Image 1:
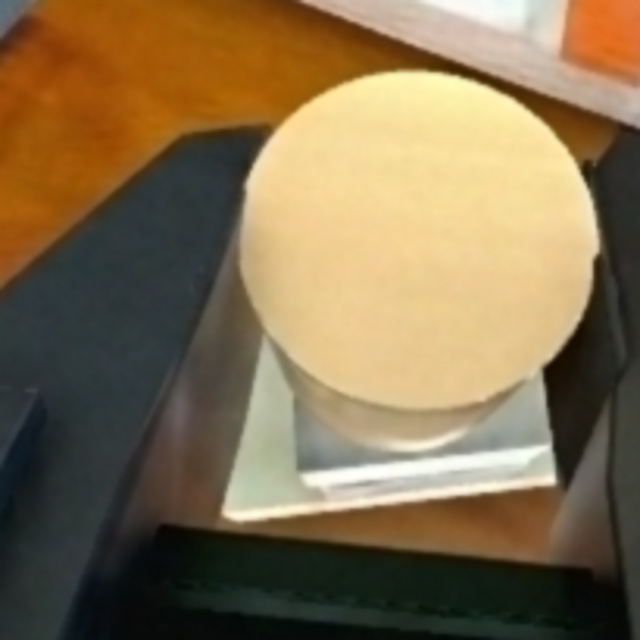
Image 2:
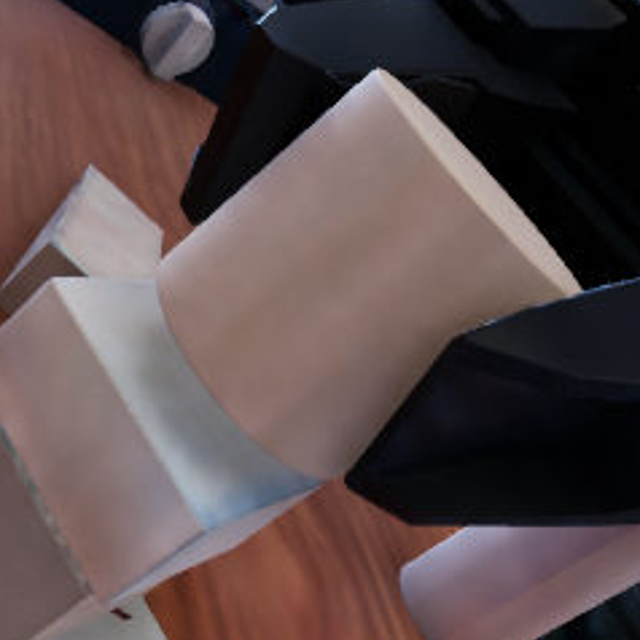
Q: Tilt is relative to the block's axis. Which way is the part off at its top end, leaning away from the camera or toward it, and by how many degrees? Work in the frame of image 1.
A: Toward the camera, 2°

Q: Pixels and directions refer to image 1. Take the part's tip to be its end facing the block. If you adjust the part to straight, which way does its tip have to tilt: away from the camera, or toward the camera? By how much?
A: Toward the camera, 2 degrees

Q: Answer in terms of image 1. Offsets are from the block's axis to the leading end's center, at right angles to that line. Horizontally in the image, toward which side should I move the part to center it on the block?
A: The right.

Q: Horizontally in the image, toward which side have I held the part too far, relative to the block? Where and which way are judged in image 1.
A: The left.
